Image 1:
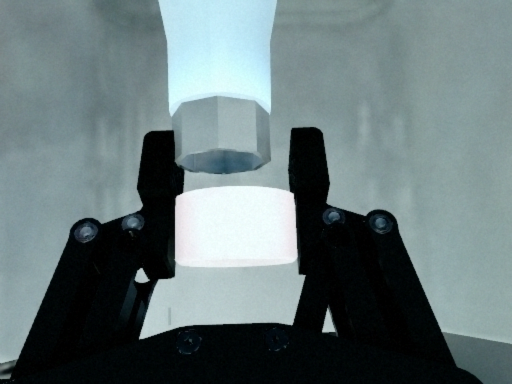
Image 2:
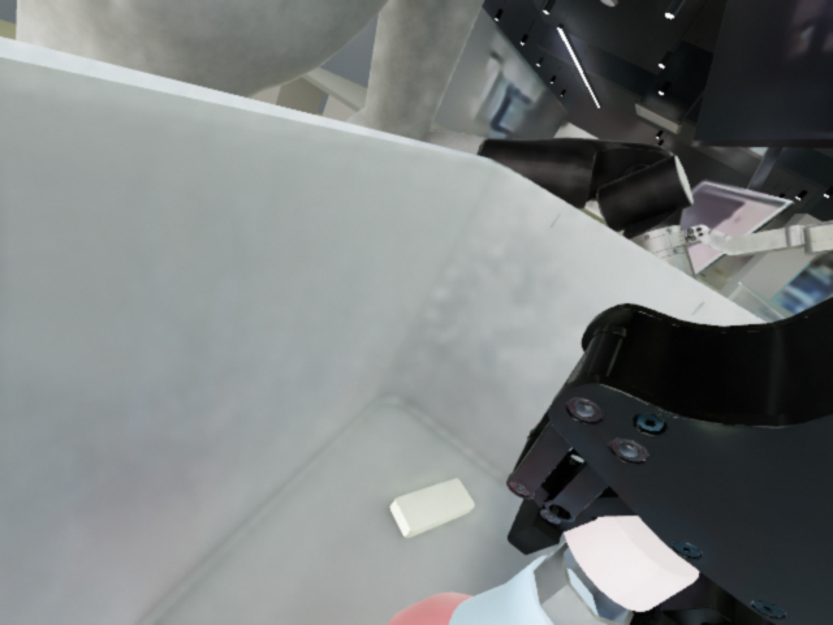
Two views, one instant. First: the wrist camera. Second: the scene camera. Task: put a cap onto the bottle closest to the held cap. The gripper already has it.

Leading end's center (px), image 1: (235, 199)
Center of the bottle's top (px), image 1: (221, 162)
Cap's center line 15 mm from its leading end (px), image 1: (236, 259)
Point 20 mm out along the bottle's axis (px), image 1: (223, 242)
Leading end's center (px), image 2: (607, 549)
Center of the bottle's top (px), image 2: (596, 579)
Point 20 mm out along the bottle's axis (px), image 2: (645, 542)
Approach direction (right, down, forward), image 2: [-0.45, 0.77, 0.44]
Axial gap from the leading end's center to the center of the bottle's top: 9.1 mm
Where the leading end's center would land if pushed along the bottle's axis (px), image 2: (586, 565)
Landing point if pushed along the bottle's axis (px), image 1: (234, 164)
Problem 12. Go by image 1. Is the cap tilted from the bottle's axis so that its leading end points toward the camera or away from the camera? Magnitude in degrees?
0°
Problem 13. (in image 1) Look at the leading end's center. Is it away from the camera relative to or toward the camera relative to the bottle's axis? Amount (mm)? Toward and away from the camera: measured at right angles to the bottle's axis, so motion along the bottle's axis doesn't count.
Away, 1.9 mm
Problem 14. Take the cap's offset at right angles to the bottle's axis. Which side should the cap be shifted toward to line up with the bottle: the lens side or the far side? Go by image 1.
the lens side
